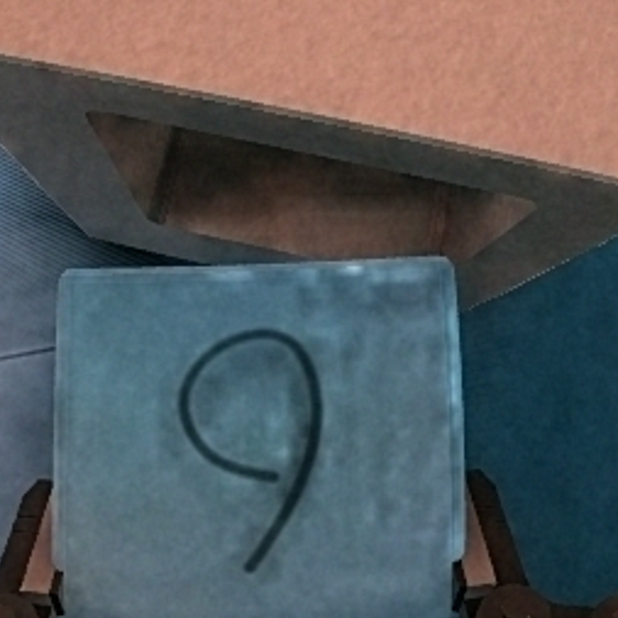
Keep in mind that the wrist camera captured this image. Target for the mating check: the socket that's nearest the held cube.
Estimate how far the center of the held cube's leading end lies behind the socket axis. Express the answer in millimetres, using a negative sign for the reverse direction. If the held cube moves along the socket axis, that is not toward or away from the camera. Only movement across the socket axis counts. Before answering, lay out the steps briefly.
Leading end at (257, 282), socket at (300, 216)
Gap along the axis ≈ 11.9 mm
Pushed straight in, it lands at (269, 230)
Its miss has a component of 20.1 px away from the viewer
Scale that way ≈ 1.14 px/mm
Offset = 20.1 / 1.14 = 17.6 mm
Answer: 17.6
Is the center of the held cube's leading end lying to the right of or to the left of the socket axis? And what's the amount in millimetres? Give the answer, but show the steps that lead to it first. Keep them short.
Leading end at (257, 282), socket at (300, 216)
Gap along the axis ≈ 11.9 mm
Pushed straight in, it lands at (269, 230)
Its miss has a component of 26.7 px to the left
Scale that way ≈ 4.8 px/mm
Offset = 26.7 / 4.8 = 5.6 mm
Answer: Left, 5.6 mm
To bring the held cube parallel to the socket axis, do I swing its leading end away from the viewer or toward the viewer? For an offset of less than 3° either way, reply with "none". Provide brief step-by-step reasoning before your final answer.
If it were straight, the held cube would be seen about 81° from end-on
It's seen about 85° from end-on
Its tail end leans 85 - 81 = 4° away from the viewer, so its leading end points toward the viewer
Answer: Away
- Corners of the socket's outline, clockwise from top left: (80, 106), (546, 201), (434, 282), (147, 221)
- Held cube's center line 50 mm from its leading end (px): (261, 511)
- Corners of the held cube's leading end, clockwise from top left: (55, 267), (457, 252), (387, 288), (127, 298)
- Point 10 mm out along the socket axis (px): (289, 265)
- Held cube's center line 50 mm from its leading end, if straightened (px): (201, 507)
